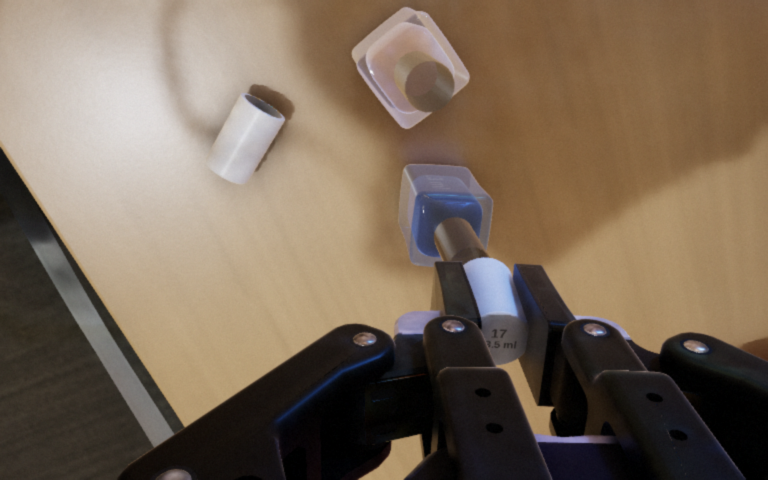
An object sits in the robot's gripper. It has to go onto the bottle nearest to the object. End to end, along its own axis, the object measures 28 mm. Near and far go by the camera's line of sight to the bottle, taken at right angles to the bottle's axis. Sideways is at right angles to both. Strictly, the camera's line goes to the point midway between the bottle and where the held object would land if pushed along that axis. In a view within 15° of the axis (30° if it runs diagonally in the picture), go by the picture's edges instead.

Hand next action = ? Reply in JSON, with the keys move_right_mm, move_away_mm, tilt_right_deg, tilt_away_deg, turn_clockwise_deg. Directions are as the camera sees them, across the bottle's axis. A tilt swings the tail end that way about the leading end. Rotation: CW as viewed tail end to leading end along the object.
{"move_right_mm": -1.1, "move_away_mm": -3.9, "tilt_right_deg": 7, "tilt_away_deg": -1, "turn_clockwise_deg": 0}
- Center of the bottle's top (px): [470, 267]
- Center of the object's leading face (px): [482, 283]
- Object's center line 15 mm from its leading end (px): [490, 312]
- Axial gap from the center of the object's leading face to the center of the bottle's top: 4.6 mm
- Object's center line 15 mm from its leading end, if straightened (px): [496, 308]
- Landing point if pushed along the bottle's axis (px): [478, 276]
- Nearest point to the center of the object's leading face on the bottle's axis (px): [473, 274]
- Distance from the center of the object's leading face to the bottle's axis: 4.0 mm
